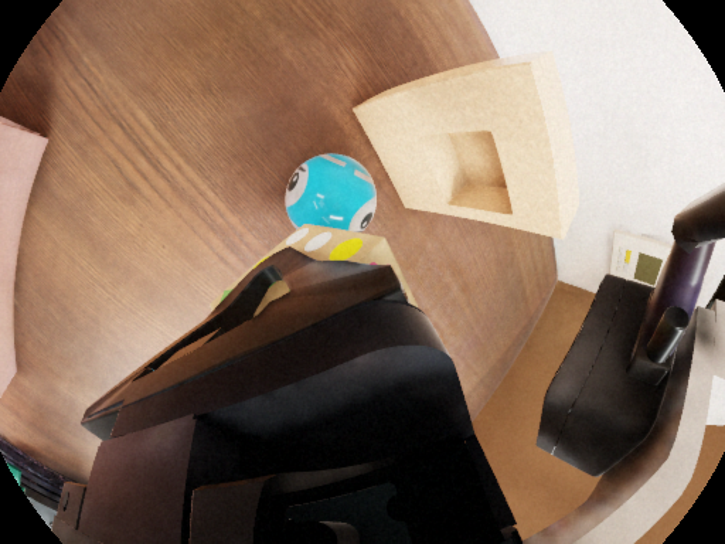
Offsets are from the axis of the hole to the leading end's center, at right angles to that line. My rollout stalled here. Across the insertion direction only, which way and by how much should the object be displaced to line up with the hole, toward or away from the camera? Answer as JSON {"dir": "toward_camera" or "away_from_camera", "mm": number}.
{"dir": "away_from_camera", "mm": 21}
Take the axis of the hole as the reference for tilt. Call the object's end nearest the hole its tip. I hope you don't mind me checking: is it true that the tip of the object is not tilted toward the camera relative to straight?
Yes
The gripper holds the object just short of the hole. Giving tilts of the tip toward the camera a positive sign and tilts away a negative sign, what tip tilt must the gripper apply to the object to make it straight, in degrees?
+6°
